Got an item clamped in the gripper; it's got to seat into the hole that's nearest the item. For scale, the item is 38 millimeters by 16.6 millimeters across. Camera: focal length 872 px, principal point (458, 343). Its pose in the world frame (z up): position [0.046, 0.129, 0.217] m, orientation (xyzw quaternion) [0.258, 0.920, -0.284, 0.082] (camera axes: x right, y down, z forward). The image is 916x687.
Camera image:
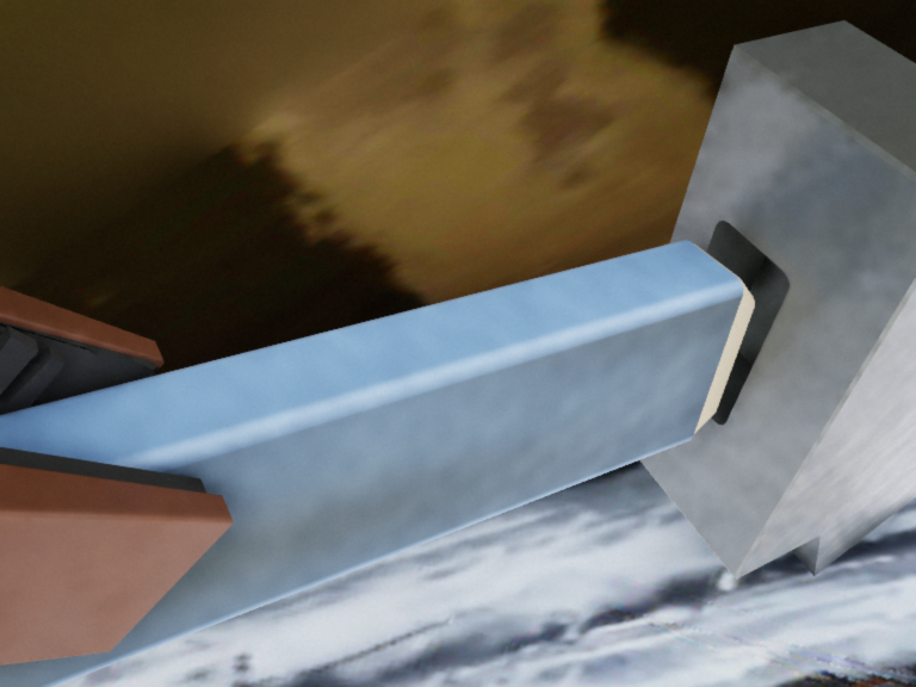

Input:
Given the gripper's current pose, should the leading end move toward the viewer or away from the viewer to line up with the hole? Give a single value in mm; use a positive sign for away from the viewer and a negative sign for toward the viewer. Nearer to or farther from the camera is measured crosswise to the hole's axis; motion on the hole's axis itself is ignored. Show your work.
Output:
Leading end at (706, 337), hole at (721, 328)
Gap along the axis ≈ 2.5 mm
Pushed straight in, it lands at (716, 334)
Its miss has a component of 6.9 px away from the viewer
Scale that way ≈ 3.37 px/mm
Offset = 6.9 / 3.37 = 2.0 mm
Answer: -2.0
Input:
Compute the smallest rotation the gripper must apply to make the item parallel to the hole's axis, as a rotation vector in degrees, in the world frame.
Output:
[0, 4, 0]
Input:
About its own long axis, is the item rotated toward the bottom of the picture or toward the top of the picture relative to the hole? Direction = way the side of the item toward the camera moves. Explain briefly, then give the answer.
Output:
Across its leading end, its midline runs from (679, 315) to (734, 361)
Matched to the hole, that would run from (680, 311) to (732, 365)
So it's rolled about 7° toward the top of the picture
Answer: up
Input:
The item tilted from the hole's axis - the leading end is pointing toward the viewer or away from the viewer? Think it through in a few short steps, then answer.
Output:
If it were straight, the item would be seen about 53° from end-on
It's seen about 49° from end-on
Its rear end leans 53 - 49 = 4° toward the viewer, so its leading end points away from the viewer
Answer: away
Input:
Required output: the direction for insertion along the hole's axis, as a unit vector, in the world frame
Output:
[-0.90, -0.05, -0.43]
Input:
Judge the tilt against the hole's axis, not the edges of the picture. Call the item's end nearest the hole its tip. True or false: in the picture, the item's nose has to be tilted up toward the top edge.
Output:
True
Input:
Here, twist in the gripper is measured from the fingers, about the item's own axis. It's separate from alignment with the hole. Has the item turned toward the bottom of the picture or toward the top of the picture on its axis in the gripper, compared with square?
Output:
up
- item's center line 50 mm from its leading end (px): (479, 411)
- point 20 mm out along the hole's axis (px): (636, 360)
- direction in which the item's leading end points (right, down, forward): [0.87, -0.24, 0.43]
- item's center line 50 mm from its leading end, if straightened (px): (476, 425)
